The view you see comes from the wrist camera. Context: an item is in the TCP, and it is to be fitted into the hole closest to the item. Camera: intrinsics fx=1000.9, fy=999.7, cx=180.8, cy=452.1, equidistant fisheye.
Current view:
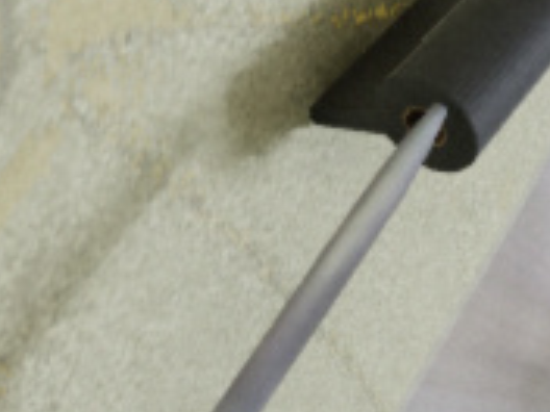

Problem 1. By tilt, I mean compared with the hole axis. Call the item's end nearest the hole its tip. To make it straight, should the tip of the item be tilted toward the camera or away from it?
The tip should be tilted 4.7° away from the camera.
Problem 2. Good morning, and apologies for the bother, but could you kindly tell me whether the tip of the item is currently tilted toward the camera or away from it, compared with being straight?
Toward
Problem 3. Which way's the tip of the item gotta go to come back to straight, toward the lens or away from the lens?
Away
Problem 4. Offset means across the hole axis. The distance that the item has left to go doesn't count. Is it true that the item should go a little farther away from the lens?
Yes
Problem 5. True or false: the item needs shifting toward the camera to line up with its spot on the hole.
False
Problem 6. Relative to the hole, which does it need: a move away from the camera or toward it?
away
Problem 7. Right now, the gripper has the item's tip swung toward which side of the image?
Left
